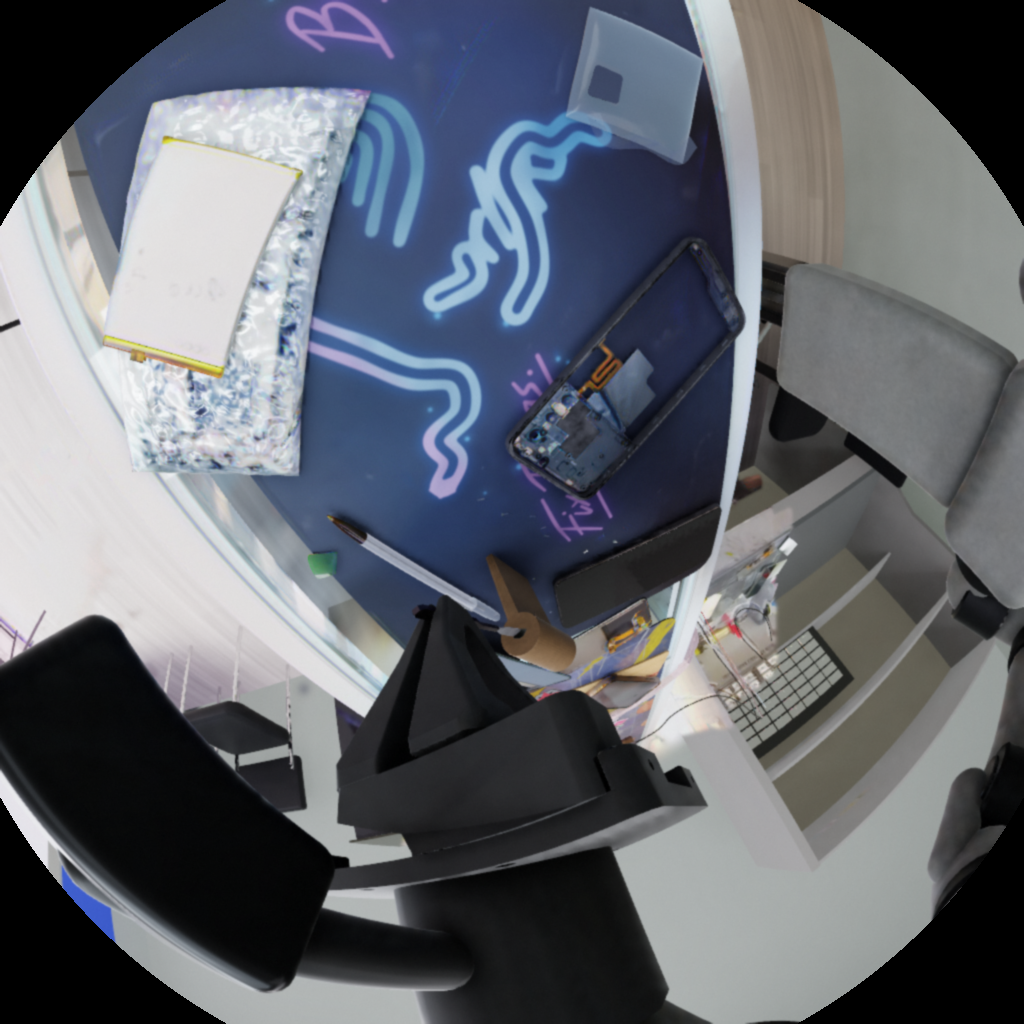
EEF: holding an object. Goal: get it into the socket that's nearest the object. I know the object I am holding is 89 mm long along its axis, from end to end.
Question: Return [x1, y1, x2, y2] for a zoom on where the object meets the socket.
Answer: [480, 590, 580, 690]
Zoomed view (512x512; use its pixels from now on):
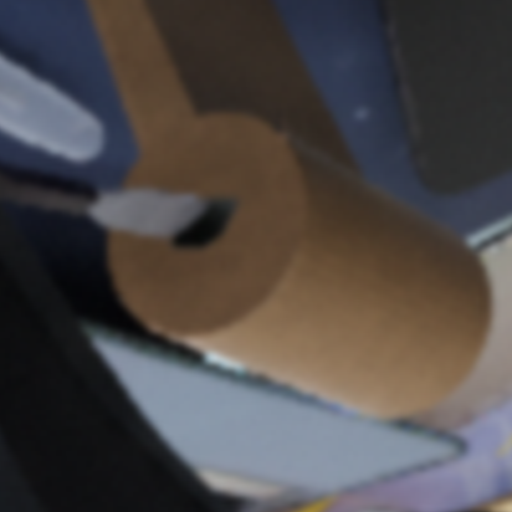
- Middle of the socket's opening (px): (204, 222)
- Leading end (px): (192, 220)
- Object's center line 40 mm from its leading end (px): (13, 183)
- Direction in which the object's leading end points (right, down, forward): [0.40, 0.35, 0.85]
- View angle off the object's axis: 23°
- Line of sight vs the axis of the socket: 37°
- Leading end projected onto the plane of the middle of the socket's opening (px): (240, 244)

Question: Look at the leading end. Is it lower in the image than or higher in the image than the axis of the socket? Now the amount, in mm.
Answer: 0 mm

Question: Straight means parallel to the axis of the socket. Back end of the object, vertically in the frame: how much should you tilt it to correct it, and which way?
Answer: 6°, up

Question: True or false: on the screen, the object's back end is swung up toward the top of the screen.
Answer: False

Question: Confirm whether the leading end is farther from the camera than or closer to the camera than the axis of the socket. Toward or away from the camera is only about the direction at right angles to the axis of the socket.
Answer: Closer

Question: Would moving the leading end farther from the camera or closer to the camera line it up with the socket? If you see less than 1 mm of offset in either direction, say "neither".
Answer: Farther

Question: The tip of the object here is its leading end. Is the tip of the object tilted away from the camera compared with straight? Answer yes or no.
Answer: yes
